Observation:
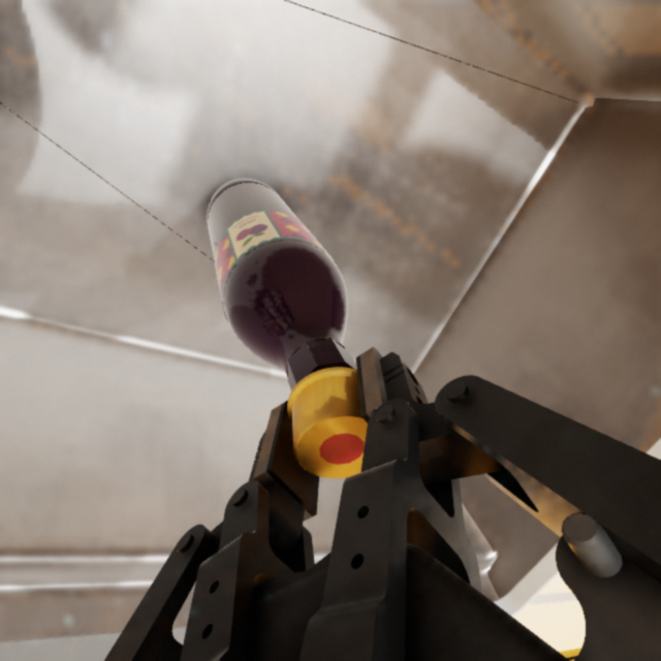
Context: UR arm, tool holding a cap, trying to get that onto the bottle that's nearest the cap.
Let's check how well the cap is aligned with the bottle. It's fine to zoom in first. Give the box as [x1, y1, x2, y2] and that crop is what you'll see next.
[270, 340, 410, 480]
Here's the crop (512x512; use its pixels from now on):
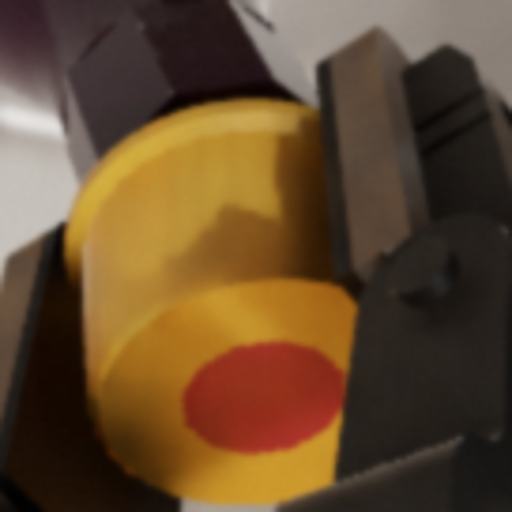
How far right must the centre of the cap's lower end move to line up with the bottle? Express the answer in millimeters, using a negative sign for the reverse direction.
0
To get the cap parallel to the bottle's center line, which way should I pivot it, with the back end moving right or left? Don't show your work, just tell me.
right
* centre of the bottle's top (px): (220, 186)
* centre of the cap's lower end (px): (238, 235)
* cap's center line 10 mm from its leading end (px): (250, 312)
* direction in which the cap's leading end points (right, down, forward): [-0.10, -0.55, 0.83]
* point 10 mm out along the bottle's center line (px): (251, 252)
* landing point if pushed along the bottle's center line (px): (216, 189)
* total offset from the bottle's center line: 0 mm
